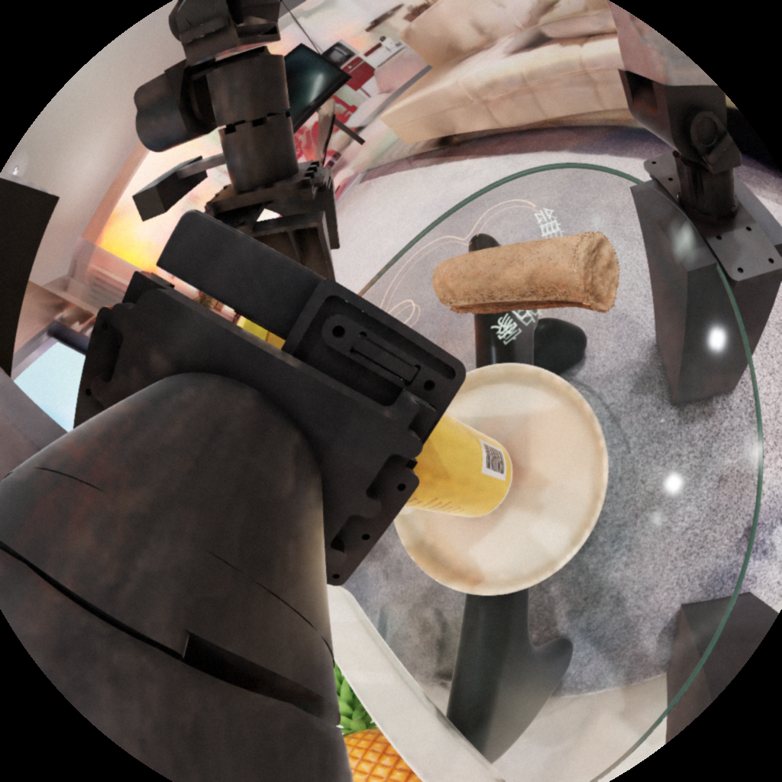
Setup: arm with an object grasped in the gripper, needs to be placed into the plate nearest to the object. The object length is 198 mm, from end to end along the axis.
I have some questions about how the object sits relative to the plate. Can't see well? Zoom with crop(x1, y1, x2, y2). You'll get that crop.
crop(330, 260, 760, 690)
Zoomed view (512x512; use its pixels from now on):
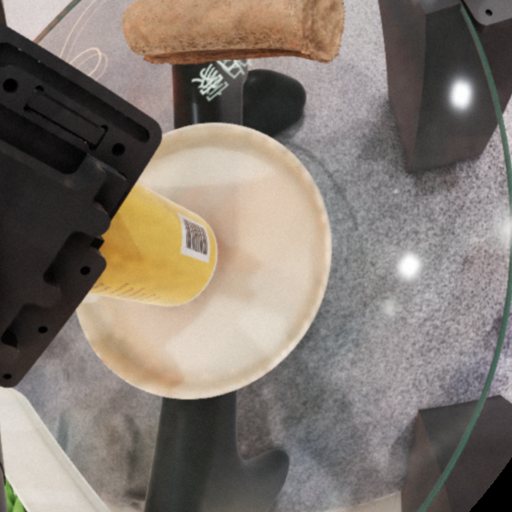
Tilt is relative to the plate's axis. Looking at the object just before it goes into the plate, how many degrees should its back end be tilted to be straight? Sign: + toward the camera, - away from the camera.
+5°
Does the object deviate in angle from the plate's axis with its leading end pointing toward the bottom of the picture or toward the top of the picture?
Down
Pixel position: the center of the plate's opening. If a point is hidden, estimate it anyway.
(179, 255)
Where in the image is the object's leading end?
(174, 258)
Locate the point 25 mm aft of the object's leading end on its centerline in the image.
(152, 251)
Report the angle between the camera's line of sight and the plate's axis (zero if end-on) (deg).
30
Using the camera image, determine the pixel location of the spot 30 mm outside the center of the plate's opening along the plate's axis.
(156, 248)
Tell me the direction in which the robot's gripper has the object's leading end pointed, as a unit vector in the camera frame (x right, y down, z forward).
[0.74, 0.38, 0.55]
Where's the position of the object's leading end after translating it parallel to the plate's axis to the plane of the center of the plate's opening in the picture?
(177, 259)
